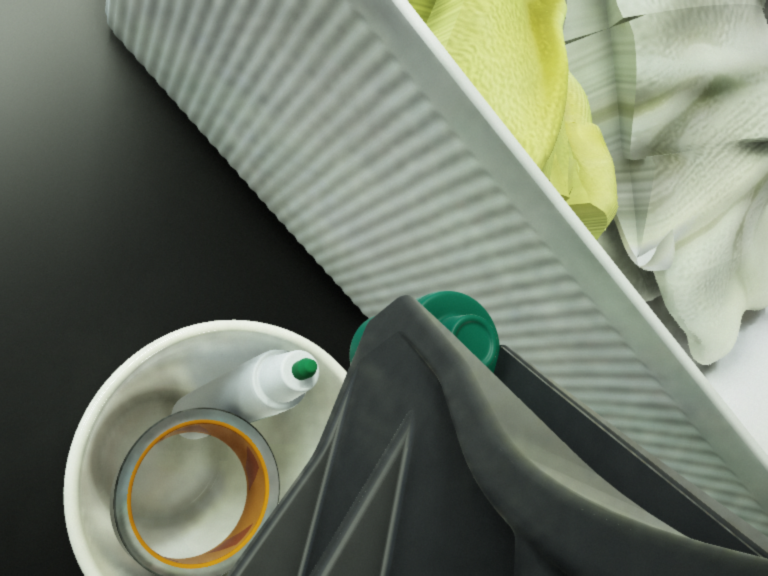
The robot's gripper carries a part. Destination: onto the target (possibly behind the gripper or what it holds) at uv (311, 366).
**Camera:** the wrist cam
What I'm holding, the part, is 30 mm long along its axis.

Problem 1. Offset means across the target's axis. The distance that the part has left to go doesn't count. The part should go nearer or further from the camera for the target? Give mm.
Further, 2 mm.
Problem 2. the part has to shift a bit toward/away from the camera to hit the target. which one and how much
away, 2 mm
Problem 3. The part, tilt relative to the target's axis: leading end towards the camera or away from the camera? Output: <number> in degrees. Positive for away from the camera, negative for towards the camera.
0
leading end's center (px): (387,356)
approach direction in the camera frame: [-0.47, 0.16, 0.87]
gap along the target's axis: 43 mm
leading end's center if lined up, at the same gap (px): (394,351)
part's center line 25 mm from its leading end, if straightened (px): (457,344)
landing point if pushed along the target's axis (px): (305,370)
